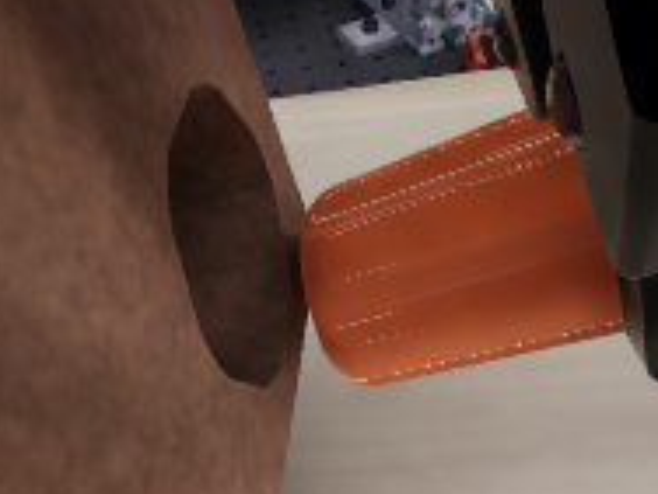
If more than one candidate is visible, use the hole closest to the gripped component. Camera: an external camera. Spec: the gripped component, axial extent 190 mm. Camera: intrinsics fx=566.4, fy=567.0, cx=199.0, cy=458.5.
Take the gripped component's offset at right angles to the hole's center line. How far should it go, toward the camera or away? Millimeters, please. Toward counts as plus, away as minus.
+18.8 mm
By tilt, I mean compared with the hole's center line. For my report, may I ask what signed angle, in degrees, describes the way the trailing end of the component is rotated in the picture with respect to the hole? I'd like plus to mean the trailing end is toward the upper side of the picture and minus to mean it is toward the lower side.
+7°
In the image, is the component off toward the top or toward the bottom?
Bottom
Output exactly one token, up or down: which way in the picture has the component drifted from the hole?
down
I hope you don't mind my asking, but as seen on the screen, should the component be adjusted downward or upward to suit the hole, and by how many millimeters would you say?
Upward, 8.8 mm
